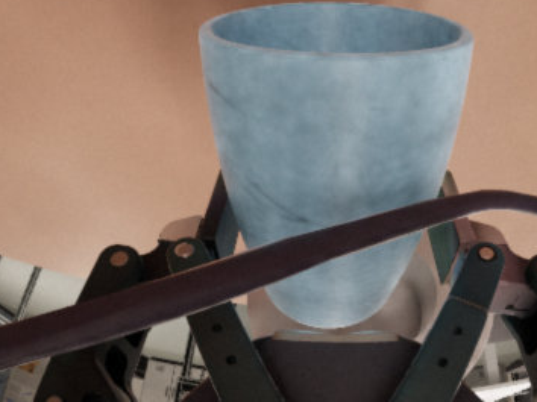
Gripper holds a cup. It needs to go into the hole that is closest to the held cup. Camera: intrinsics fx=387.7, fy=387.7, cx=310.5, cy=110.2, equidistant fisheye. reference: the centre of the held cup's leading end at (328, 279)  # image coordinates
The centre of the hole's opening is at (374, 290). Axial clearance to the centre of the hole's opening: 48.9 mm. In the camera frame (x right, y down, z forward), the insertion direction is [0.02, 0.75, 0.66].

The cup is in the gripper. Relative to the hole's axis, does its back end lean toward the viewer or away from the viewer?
Away
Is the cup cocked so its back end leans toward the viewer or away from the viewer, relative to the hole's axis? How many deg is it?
Away, 17 degrees
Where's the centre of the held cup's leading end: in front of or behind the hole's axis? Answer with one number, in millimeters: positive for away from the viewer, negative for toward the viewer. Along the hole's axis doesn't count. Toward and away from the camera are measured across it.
-19.4
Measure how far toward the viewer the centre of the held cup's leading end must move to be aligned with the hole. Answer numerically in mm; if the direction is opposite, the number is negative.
-19.4
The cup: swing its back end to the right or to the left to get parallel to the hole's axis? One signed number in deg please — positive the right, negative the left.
3
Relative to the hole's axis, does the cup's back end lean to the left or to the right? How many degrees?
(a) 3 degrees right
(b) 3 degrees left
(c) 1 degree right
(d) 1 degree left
b
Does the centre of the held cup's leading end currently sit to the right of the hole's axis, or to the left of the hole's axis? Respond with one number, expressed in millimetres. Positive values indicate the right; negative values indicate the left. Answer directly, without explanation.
-22.7
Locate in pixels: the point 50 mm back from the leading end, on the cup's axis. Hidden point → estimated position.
(332, 184)
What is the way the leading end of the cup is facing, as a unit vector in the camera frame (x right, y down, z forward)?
[0.00, 0.91, 0.40]
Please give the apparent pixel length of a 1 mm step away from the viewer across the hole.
1.6
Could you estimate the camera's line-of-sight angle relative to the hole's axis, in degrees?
23 degrees
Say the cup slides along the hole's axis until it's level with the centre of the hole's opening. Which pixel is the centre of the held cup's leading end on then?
(326, 315)
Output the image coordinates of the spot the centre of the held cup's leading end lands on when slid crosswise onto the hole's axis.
(387, 249)
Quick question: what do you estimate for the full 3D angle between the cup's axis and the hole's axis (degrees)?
18 degrees
